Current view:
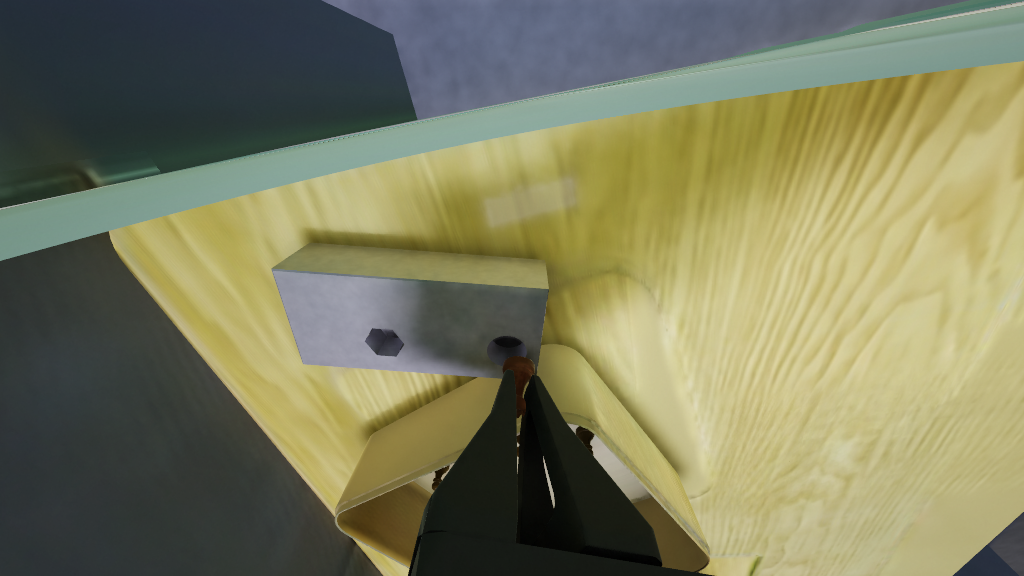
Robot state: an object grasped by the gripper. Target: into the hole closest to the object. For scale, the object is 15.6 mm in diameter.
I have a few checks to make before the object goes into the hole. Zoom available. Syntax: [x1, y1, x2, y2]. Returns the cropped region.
[470, 290, 590, 410]
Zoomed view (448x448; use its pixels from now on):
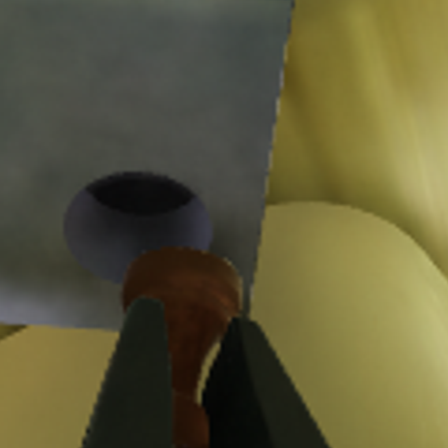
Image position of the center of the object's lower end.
[182, 281]
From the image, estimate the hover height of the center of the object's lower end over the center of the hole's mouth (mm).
5.0
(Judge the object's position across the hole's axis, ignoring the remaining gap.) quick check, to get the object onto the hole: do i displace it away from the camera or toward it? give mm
toward the camera, 3.8 mm
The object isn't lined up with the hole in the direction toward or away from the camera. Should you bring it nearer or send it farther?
Nearer
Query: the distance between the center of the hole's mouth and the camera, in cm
16.6 cm
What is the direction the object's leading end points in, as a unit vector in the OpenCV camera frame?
[0.09, -0.67, 0.74]
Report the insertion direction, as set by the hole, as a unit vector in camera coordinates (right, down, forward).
[0.03, -0.50, 0.87]
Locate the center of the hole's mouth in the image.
[137, 230]
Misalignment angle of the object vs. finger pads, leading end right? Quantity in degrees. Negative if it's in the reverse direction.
0.0
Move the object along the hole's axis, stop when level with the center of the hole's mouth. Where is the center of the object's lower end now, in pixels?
[183, 255]
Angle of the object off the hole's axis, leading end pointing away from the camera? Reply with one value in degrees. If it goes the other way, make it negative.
-12.3
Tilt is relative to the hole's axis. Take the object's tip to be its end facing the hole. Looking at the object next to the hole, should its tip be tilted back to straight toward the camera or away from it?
Its tip should be tilted back away from the camera.
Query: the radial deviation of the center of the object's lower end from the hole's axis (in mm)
7.3
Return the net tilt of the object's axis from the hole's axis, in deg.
12.5
